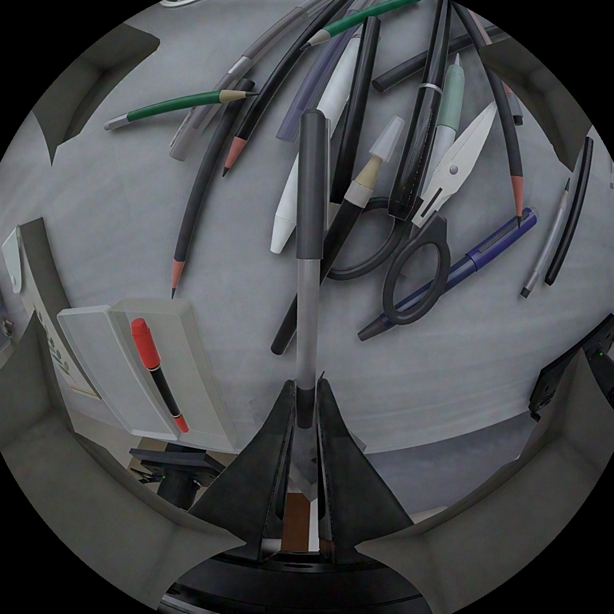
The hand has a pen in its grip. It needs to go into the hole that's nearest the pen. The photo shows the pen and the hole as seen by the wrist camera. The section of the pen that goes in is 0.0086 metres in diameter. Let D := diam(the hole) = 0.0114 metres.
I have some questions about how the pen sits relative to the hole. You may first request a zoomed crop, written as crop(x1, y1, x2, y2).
crop(250, 360, 360, 470)
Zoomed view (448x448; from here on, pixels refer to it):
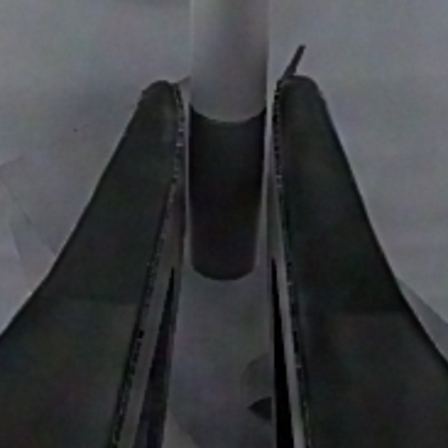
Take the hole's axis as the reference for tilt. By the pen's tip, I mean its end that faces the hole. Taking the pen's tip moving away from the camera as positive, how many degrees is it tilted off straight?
-15°
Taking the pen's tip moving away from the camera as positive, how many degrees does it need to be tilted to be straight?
15°
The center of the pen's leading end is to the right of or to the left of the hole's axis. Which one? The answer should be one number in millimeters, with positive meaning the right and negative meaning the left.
-7.9
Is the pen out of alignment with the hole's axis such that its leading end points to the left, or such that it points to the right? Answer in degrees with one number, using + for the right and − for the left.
-1
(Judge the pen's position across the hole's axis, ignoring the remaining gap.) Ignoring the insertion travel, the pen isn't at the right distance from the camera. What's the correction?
Bring it closer to the camera.
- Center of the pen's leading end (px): [223, 258]
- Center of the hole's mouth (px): [281, 386]
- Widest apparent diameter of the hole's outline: 85 px
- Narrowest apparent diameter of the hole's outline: 71 px
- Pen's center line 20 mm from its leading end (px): [227, 128]
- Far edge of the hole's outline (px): [282, 350]
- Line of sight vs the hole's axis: 25°
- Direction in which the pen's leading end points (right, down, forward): [-0.02, 0.97, 0.25]
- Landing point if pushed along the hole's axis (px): [224, 335]
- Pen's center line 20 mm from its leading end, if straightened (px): [222, 160]
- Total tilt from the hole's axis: 15°
